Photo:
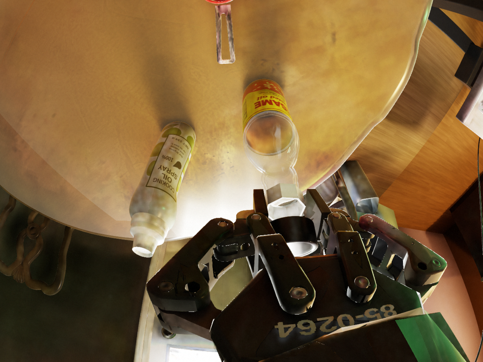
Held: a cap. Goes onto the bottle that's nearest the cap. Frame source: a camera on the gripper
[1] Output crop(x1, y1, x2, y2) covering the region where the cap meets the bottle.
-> crop(250, 170, 350, 270)
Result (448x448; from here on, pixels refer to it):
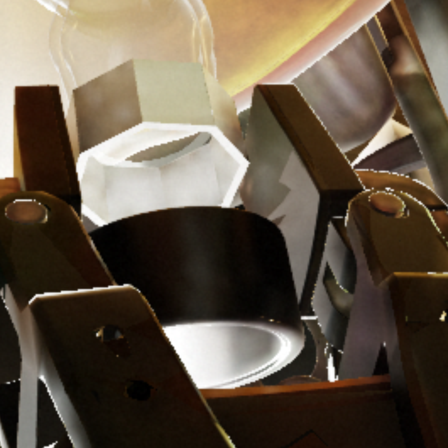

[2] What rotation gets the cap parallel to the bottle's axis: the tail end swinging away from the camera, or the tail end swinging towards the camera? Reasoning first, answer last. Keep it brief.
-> If it were straight, the cap would be seen about 57° from end-on
It's seen about 66° from end-on
Its tail end leans 66 - 57 = 9° away from the camera, so its leading end points towards the camera
Final answer: Towards

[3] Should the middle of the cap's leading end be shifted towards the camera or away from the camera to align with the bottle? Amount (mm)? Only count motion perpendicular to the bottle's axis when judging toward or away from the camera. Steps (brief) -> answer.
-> Leading end at x=169, y=258, bottle at x=158, y=181
Gap along the axis ≈ 17.4 mm
Pushed straight on, it lands at x=155, y=168
Its miss has a component of 13.5 px towards the camera
Scale that way ≈ 3.81 px/mm
Offset = 13.5 / 3.81 = 3.5 mm
Final answer: Away, 3.5 mm
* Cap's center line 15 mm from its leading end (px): x=181, y=351
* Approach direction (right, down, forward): [0.00, -0.70, 0.72]
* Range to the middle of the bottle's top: 17.0 cm
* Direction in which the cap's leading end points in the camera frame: [-0.02, -0.80, 0.59]
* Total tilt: 10°
